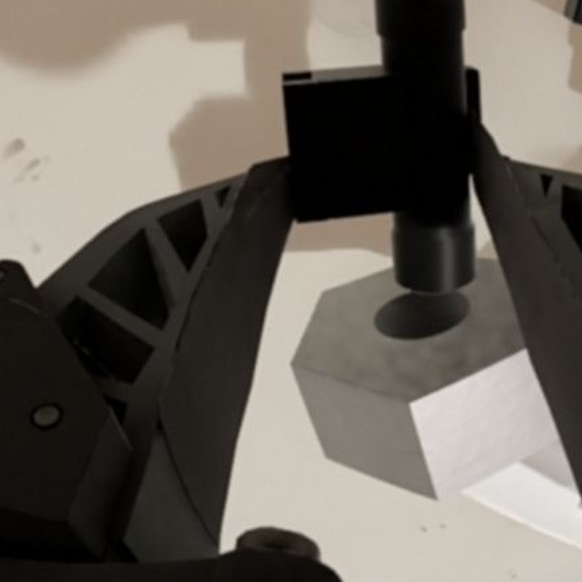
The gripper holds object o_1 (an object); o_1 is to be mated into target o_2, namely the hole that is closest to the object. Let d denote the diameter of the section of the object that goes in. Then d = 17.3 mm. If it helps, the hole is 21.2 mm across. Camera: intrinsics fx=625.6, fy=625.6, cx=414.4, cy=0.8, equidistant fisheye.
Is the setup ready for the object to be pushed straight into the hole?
No. Swing the object's tail end 8° left, pivoting on its leading end. Shift the object 4.5 mm left and 2.2 mm farther from the camera. Then slide it straight in.
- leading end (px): (435, 277)
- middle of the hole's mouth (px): (421, 312)
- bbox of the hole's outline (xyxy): [373, 288, 470, 340]
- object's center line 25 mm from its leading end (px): (429, 165)
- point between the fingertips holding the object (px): (384, 146)
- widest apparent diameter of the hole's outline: 98 px
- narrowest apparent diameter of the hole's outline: 49 px
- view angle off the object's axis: 62°
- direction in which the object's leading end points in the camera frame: [0.06, 1.00, 0.04]
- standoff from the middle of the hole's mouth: 9.2 mm
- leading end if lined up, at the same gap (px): (413, 277)
